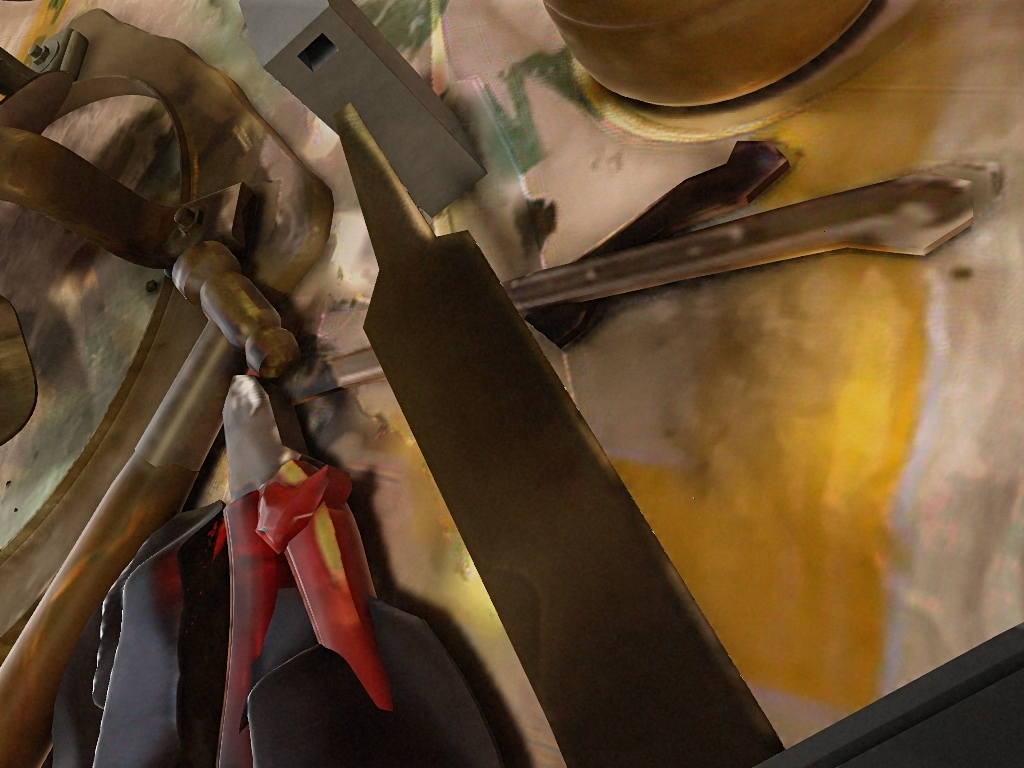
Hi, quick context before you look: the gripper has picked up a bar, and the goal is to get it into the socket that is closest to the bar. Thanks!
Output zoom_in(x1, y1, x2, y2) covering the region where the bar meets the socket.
zoom_in(190, 0, 460, 270)
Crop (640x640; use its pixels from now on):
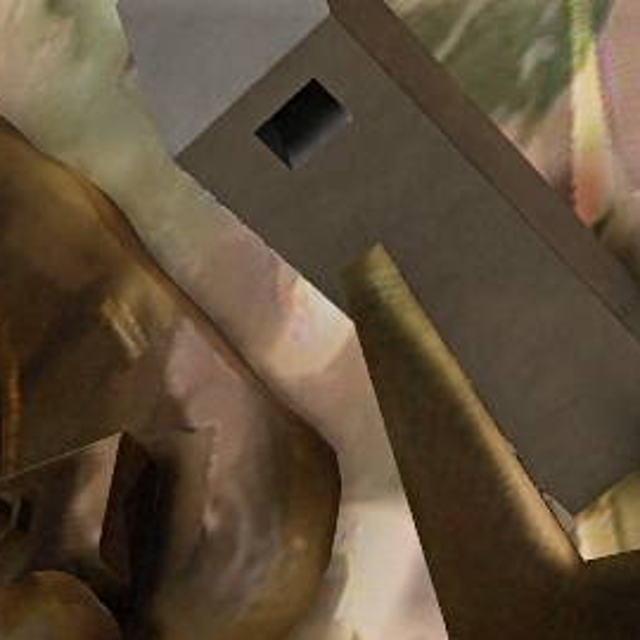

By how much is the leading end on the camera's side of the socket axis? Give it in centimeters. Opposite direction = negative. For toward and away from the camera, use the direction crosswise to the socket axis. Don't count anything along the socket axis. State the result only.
-0.47

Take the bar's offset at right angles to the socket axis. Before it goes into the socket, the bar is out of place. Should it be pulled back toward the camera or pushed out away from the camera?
Pulled back

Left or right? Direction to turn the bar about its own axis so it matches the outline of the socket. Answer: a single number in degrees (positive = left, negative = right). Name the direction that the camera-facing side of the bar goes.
10

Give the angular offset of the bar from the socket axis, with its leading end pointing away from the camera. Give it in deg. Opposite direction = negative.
1

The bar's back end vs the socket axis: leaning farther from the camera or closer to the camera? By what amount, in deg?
Closer, 1°

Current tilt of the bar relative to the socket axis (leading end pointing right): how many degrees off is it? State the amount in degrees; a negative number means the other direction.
-1
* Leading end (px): [371, 273]
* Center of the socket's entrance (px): [303, 125]
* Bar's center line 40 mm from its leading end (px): [495, 542]
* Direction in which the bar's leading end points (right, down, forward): [-0.37, -0.73, 0.57]
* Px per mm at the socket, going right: 10.4
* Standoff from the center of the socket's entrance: 1.89 cm
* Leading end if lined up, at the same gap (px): [350, 233]
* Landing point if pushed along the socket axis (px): [324, 166]
